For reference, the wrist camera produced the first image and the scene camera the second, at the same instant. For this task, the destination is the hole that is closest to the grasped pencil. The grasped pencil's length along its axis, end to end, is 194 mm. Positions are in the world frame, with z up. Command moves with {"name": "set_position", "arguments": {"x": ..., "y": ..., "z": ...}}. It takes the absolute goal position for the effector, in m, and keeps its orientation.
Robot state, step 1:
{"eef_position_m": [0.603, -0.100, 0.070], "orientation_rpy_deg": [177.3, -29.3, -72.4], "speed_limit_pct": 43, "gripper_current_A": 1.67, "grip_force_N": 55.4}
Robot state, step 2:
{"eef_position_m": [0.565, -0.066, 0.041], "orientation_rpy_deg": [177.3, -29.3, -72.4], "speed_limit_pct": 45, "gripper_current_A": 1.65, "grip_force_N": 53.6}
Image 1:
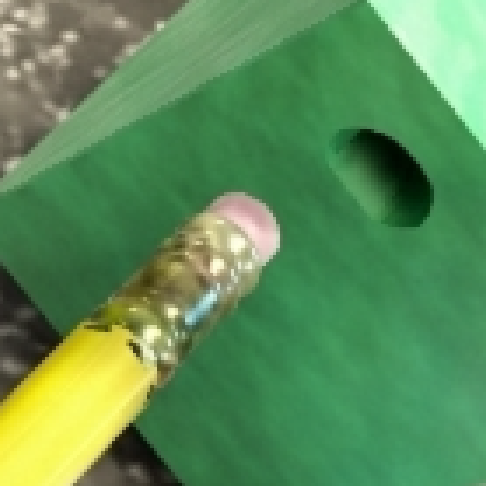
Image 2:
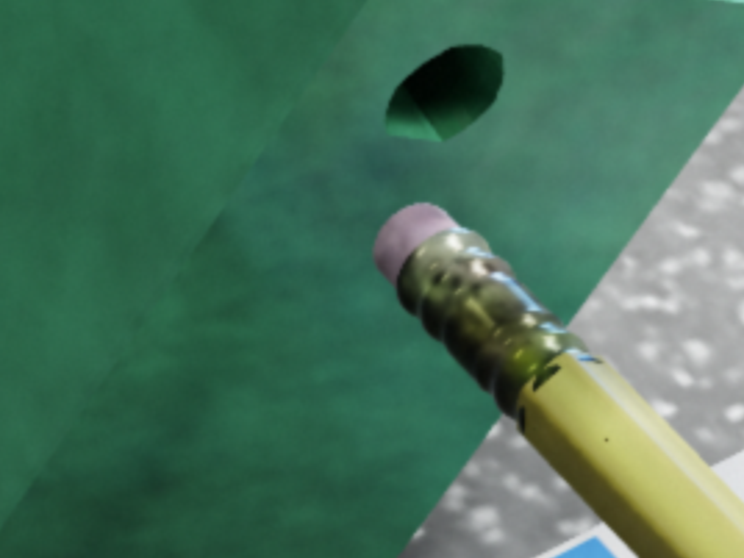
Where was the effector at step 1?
[0.603, -0.100, 0.070]
